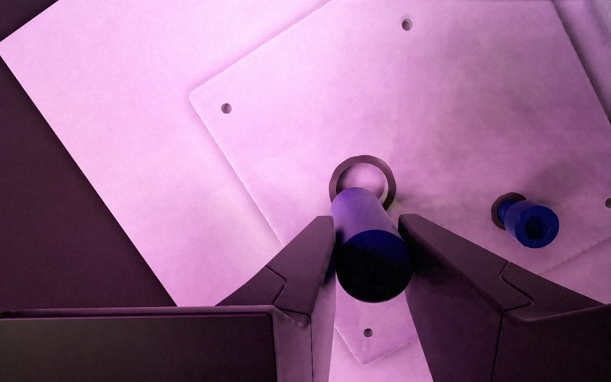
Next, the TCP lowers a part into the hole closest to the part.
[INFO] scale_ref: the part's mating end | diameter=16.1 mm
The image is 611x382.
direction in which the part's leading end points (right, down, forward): [0.02, -0.19, 0.98]
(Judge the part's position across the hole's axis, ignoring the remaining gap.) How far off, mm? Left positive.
2.6 mm
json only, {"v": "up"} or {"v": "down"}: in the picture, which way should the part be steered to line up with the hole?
{"v": "up"}
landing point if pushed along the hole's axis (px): (353, 206)
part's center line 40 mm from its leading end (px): (370, 253)
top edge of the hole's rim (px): (362, 162)
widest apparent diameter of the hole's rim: 53 px
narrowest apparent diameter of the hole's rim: 50 px
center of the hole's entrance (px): (362, 188)
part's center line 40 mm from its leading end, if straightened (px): (369, 254)
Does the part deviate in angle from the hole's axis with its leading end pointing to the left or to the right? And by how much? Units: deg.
0°
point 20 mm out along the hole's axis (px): (368, 202)
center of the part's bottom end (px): (355, 212)
